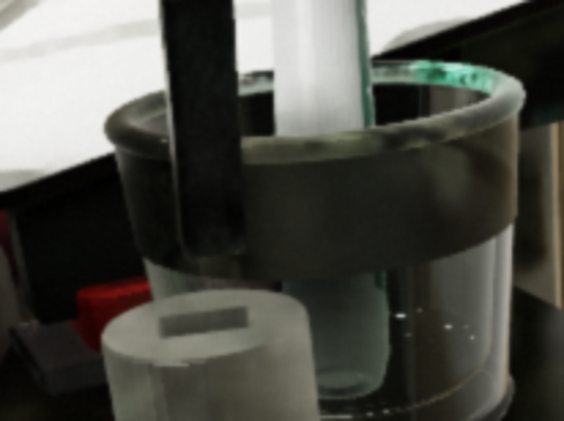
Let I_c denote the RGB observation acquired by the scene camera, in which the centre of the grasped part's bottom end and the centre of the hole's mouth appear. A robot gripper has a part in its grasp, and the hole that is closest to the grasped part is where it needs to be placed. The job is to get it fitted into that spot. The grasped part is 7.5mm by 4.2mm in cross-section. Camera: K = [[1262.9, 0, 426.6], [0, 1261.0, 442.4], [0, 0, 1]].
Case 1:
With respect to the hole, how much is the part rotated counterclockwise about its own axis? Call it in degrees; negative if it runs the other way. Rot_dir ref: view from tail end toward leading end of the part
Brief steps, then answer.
Across its leading end, its midline runs from (181, 253) to (244, 246)
Matched to the hole, that would run from (181, 251) to (245, 247)
So it's rolled about 8° counterclockwise
=> +8
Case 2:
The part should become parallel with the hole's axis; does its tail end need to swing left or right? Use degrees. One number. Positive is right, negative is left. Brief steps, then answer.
Leading end at (213, 249)
20 mm back along its center line: (202, 86)
If it were straight, that would be at (188, 76)
The difference has a component of 11.8 px right
At about 9.16 px/mm, that's 11.8 / 9.16 = 1.3 mm
Its tail end leans asin(1.3 / 20) = 4° that way, so its leading end points left
=> -4
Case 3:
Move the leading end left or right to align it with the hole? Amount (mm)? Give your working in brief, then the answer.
Leading end at (213, 249), hole at (204, 321)
Gap along the axis ≈ 8.3 mm
Pushed straight in, it lands at (222, 315)
Its miss has a component of 18.7 px right
Scale that way ≈ 8.39 px/mm
Offset = 18.7 / 8.39 = 2.2 mm
=> left, 2.2 mm
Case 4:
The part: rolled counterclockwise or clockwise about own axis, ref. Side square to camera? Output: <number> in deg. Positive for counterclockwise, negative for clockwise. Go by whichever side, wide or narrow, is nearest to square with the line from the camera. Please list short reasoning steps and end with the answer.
Across its leading end, its midline runs from (181, 253) to (244, 246)
Square to the camera, that would run from (181, 251) to (245, 248)
So it's rolled about 9° counterclockwise
=> +9
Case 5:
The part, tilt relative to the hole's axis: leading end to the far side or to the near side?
far side
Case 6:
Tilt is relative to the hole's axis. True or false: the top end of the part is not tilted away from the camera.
True
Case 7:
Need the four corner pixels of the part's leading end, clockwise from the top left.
(178, 245), (240, 238), (248, 254), (184, 261)
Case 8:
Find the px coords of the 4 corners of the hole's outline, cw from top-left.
(157, 317), (249, 305), (253, 326), (157, 339)
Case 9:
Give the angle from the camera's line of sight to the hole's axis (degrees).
71°
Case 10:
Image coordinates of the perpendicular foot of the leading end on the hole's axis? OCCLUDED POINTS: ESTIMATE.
(194, 255)
